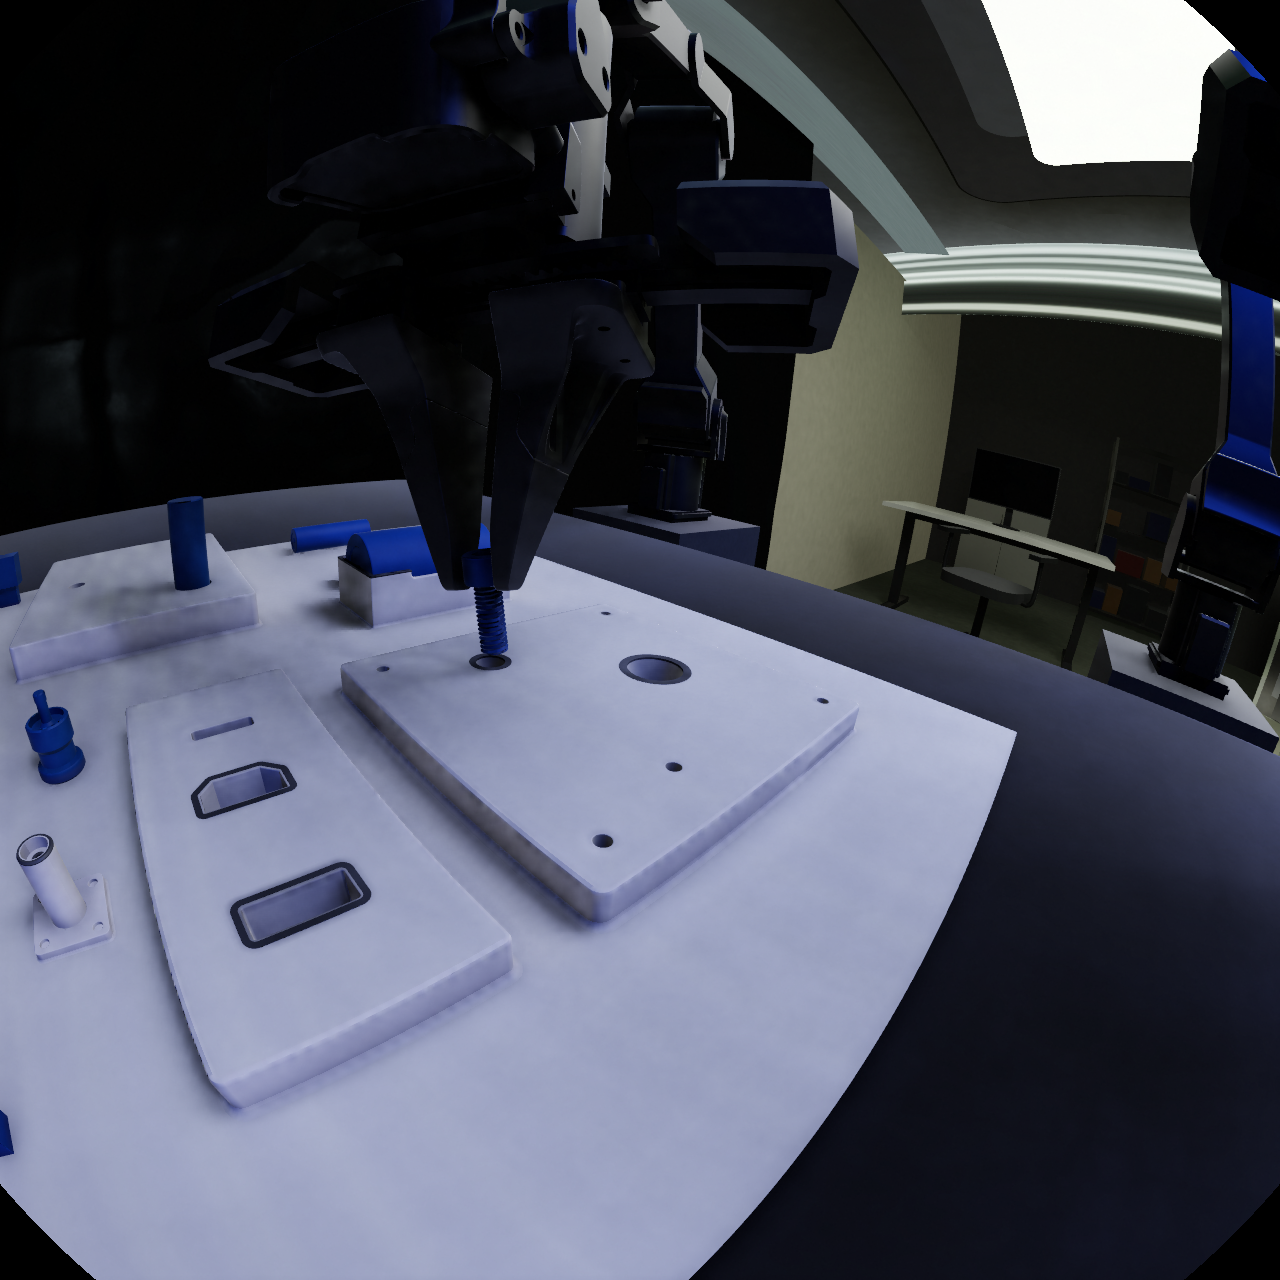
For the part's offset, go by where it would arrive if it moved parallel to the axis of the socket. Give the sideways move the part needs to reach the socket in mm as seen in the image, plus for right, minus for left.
-1 mm
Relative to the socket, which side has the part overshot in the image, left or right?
Right
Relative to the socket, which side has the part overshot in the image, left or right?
Right
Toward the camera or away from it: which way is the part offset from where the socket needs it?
Toward
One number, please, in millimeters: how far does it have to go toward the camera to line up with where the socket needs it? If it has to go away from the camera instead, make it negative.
-4 mm
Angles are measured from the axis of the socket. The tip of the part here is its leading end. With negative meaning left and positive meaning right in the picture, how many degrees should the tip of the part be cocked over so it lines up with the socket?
-7°
